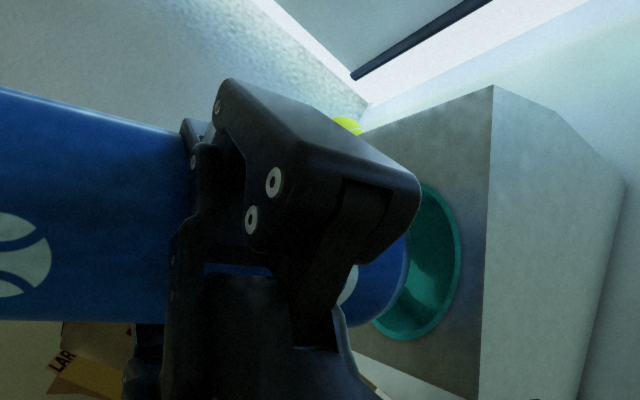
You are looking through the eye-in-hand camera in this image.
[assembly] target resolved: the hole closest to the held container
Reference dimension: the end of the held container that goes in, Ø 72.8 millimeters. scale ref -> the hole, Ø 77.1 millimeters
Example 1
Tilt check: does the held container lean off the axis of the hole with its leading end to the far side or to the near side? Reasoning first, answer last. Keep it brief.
Leading end at (369, 255)
50 mm back along its center line: (282, 243)
If it were straight, that would be at (280, 244)
The difference has a component of 2.4 px to the near side
At about 0.9 px/mm, that's 2.4 / 0.9 = 2.7 mm
Its tail end leans asin(2.7 / 50) = 3° that way, so its leading end points to the far side
Final answer: far side
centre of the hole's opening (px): (399, 258)
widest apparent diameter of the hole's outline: 146 px
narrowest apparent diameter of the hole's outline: 96 px
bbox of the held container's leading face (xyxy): [334, 195, 413, 319]
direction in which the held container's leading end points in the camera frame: [0.84, 0.18, 0.52]
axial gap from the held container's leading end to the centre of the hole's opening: 20.9 mm
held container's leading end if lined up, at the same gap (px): (368, 254)
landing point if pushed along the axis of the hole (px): (400, 259)
